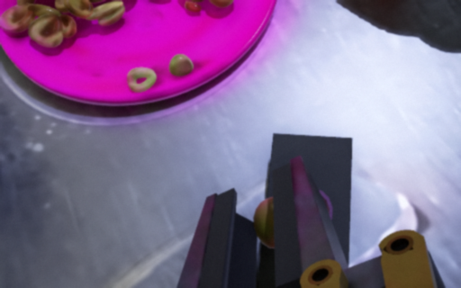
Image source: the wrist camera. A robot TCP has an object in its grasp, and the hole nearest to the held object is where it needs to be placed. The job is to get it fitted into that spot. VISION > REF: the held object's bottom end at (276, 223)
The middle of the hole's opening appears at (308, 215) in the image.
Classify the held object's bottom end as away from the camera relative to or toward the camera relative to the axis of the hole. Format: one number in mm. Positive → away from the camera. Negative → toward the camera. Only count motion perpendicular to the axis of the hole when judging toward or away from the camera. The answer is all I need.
-8
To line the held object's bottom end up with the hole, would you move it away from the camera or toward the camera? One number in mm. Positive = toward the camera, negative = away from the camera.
-8
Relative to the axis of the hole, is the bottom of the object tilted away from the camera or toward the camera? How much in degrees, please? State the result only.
Away, 2°
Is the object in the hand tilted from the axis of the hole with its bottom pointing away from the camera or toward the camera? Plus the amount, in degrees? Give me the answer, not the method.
Away, 2°
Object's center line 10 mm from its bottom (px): (273, 216)
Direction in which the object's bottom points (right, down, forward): [0.21, 0.39, 0.90]
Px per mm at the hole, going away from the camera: 2.2
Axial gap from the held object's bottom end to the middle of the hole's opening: 19 mm
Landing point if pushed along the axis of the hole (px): (278, 235)
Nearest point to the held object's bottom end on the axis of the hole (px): (309, 201)
